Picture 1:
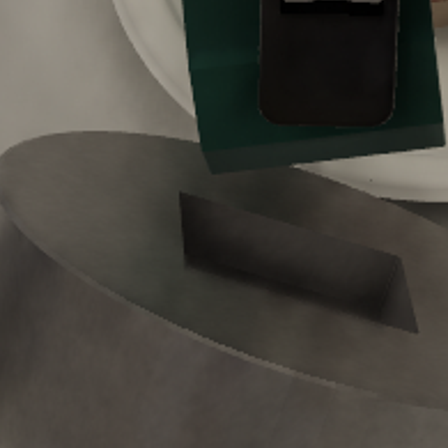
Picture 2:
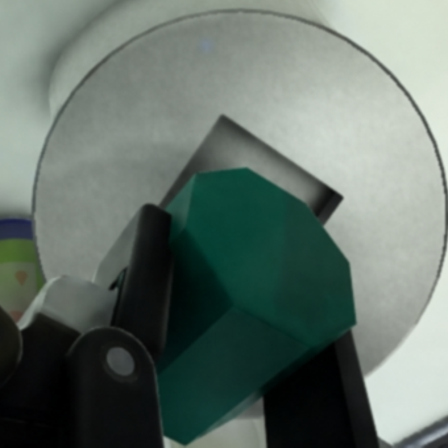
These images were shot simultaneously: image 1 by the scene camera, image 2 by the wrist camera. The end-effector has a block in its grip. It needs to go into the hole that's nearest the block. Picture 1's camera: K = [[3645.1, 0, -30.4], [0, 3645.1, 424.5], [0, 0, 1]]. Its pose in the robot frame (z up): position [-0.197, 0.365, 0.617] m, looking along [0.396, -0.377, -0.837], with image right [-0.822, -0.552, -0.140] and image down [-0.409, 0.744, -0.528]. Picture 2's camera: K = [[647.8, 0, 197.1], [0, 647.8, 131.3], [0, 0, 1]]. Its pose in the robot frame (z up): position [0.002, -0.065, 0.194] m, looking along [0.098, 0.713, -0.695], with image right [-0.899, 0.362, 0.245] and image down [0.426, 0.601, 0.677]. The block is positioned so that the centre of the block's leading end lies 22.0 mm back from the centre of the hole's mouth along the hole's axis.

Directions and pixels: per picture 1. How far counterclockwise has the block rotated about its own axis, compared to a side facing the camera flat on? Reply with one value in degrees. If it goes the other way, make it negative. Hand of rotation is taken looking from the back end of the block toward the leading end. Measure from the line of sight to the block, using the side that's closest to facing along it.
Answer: -2
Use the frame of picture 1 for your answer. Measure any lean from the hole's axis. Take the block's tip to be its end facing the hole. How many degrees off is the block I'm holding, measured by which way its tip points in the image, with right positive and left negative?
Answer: 23°
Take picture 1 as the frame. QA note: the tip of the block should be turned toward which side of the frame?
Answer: Left
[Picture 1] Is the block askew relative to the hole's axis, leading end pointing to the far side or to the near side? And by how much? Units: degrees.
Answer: Far side, 17°
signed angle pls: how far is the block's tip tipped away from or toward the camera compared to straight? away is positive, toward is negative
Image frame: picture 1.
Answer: +17°
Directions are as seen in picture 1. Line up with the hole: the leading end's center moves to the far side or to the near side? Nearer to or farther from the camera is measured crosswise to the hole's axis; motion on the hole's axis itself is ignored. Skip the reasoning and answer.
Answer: Near side
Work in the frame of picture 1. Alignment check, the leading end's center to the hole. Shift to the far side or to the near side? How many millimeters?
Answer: Near side, 3 mm
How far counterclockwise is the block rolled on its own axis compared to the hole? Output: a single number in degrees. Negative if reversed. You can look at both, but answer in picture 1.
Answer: -1
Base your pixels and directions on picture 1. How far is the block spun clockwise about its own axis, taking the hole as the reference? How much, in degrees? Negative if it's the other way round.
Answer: 1
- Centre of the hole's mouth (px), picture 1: (296, 261)
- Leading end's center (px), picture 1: (326, 137)
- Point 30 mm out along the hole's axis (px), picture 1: (352, 103)
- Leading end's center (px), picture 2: (223, 239)
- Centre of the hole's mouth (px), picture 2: (237, 220)
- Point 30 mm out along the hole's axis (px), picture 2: (240, 250)
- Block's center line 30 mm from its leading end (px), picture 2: (211, 346)
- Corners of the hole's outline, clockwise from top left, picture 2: (221, 113), (344, 196), (253, 324), (132, 242)
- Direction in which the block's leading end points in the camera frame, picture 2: [0.11, -0.55, 0.83]
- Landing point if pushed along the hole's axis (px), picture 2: (223, 218)
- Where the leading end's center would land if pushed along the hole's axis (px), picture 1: (285, 252)
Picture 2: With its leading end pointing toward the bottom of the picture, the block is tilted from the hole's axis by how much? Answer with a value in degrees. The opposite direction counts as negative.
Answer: -28
